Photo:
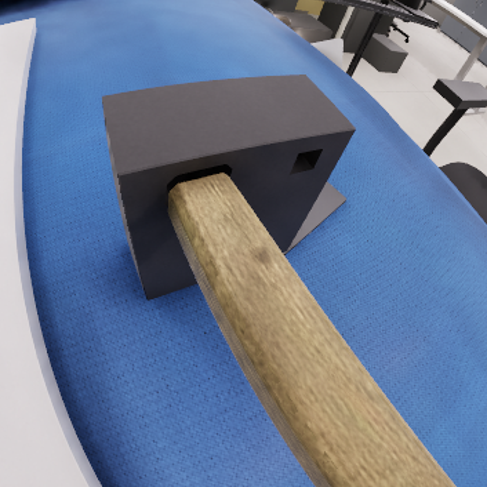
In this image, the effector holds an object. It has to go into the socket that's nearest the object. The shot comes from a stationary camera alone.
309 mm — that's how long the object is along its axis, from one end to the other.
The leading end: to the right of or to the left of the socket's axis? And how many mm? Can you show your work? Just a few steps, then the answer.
Leading end at (197,193), socket at (198,186)
Gap along the axis ≈ 1.8 mm
Pushed straight in, it lands at (195,188)
Its miss has a component of 3.2 px left
Scale that way ≈ 3.81 px/mm
Offset = 3.2 / 3.81 = 0.8 mm
Answer: Left, 0.8 mm

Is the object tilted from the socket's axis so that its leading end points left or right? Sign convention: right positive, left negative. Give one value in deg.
-3

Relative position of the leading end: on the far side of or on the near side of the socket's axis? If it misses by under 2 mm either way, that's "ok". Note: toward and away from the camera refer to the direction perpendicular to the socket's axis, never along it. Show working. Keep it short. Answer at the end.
Leading end at (197,193), socket at (198,186)
Gap along the axis ≈ 1.8 mm
Pushed straight in, it lands at (195,188)
Its miss has a component of 0.3 px to the near side
Scale that way ≈ 2.22 px/mm
Offset = 0.3 / 2.22 = 0.1 mm
Answer: ok

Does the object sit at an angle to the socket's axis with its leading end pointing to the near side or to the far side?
Far side
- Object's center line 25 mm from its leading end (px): (240,269)
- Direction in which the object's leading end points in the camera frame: [-0.51, -0.67, 0.54]
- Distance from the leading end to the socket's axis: 0.8 mm
